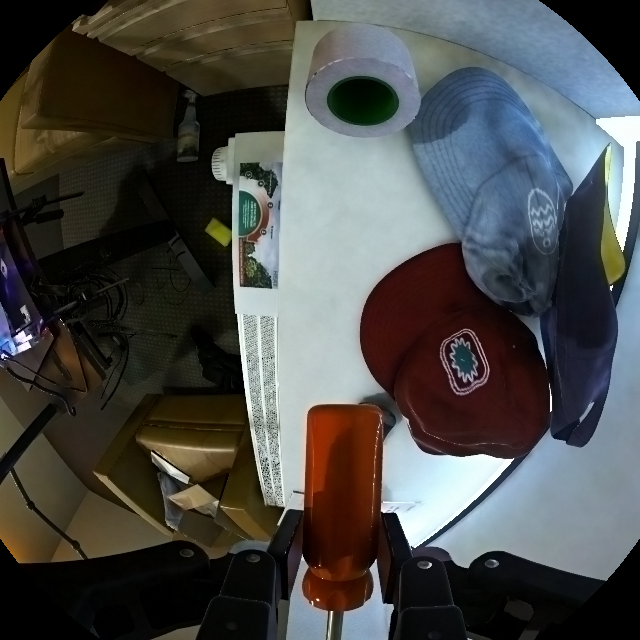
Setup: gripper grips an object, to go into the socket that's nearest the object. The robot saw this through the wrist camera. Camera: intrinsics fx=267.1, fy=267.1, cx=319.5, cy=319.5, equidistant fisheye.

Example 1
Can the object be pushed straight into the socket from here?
Not yet. Tilt the object's back end 4° left and 17° to the far side, pivoting on its leading end. Then guide it straight in.

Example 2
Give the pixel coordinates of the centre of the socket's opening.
(362, 102)

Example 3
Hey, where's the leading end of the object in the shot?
(345, 405)

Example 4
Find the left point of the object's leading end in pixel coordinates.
(311, 404)

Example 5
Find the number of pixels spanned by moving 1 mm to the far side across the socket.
1.3

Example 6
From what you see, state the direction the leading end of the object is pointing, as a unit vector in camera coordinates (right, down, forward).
[0.03, -0.93, 0.36]

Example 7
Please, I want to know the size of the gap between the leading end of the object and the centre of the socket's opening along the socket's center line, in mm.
151.7

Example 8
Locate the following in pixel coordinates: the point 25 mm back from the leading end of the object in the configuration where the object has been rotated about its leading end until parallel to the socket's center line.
(339, 462)

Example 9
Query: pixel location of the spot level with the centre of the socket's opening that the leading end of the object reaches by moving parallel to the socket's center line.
(359, 101)
